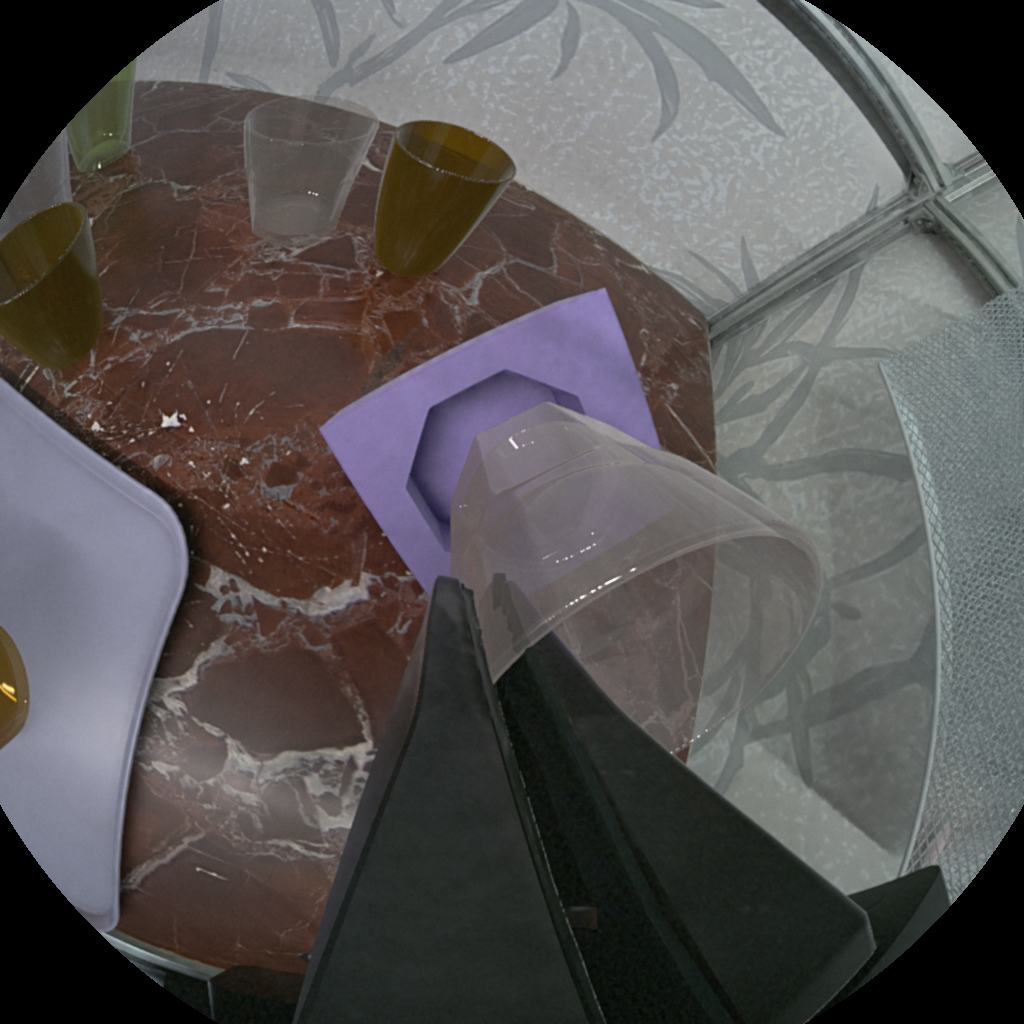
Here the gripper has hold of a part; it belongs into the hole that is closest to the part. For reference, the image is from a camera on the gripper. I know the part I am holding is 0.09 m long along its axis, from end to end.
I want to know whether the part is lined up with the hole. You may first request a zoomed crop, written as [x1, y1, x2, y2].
[230, 290, 800, 860]
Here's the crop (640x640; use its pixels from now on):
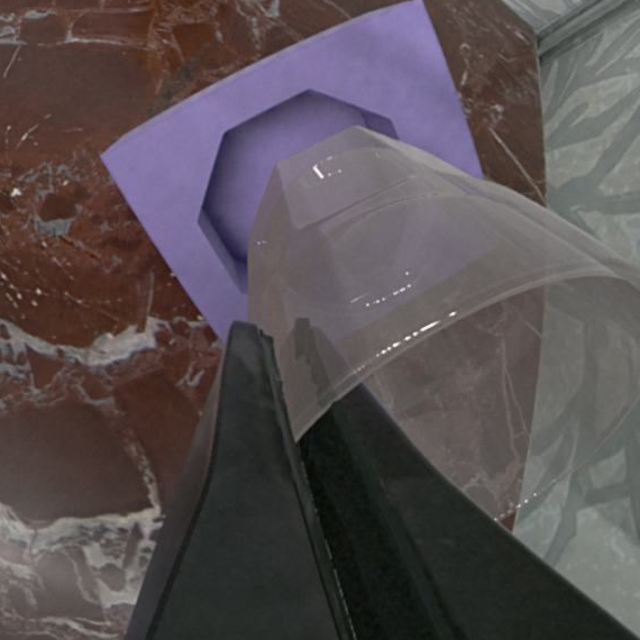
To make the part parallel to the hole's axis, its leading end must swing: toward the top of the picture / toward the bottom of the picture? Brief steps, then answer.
Leading end at [350, 223]
50 mm back along its center line: [411, 322]
If it were straight, that would be at [422, 293]
The difference has a component of 30.2 px toward the bottom of the picture
At about 3.79 px/mm, that's 30.2 / 3.79 = 8.0 mm
Its tail end leans asin(8.0 / 50) = 9° that way, so its leading end points toward the top of the picture
Answer: down
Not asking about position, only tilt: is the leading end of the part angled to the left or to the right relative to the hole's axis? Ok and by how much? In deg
2 deg right
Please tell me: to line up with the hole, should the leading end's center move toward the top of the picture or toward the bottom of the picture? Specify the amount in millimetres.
4.9 mm up
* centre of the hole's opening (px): [314, 207]
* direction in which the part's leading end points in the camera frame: [-0.23, -0.51, 0.83]
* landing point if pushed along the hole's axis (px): [345, 218]
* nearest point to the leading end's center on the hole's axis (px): [319, 211]
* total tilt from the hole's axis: 9 deg
